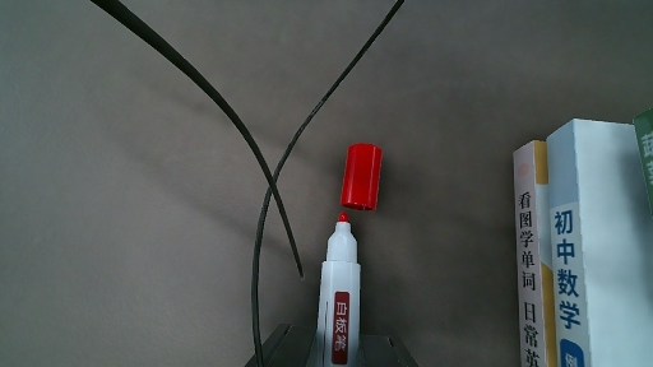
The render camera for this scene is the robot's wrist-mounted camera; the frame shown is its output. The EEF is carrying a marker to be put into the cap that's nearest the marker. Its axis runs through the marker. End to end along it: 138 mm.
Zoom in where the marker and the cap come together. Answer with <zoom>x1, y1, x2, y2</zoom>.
<zoom>300, 160, 430, 290</zoom>
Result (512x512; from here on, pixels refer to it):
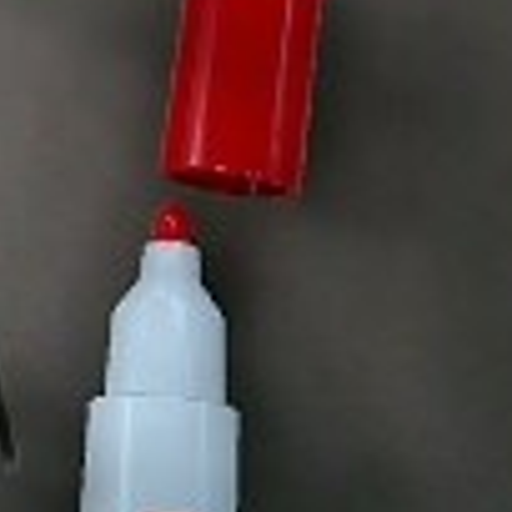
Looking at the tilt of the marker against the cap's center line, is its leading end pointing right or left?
left
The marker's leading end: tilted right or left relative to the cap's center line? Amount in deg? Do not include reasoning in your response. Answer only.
5° left
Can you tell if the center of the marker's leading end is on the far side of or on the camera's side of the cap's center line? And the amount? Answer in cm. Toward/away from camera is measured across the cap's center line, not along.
Hard to tell from this view: somewhere between 0.20 cm to the camera's side and 1.40 cm to the far side. I'd look again from closer, or from another side.
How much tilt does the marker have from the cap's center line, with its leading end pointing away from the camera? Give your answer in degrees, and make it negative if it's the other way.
11
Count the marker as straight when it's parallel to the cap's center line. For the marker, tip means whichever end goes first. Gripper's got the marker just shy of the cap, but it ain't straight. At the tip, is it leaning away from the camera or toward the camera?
Away
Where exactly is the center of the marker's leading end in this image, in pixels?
(173, 201)
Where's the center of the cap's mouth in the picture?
(228, 184)
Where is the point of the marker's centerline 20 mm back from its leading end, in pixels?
(165, 369)
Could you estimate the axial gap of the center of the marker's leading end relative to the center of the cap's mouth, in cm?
0.25
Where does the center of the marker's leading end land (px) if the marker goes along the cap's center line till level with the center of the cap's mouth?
(176, 181)
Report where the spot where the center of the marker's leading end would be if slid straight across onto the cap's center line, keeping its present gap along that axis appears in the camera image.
(225, 205)
